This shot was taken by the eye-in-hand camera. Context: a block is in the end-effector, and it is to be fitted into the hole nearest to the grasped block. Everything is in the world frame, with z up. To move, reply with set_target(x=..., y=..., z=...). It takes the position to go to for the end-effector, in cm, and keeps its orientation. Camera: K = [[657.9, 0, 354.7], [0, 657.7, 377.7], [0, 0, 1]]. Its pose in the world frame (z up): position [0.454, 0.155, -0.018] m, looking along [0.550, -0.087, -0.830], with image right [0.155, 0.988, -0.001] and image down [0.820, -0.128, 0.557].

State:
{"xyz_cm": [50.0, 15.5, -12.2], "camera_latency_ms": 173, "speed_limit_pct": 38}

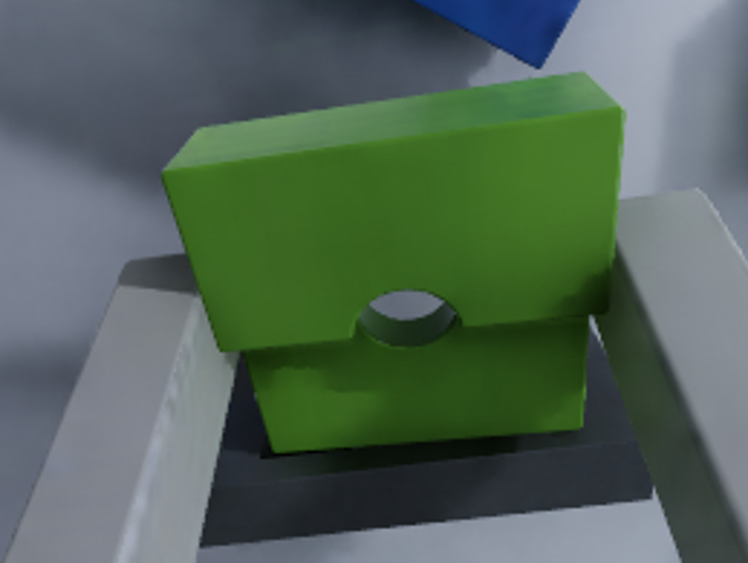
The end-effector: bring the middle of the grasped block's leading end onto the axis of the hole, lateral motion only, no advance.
set_target(x=50.0, y=15.2, z=-12.4)
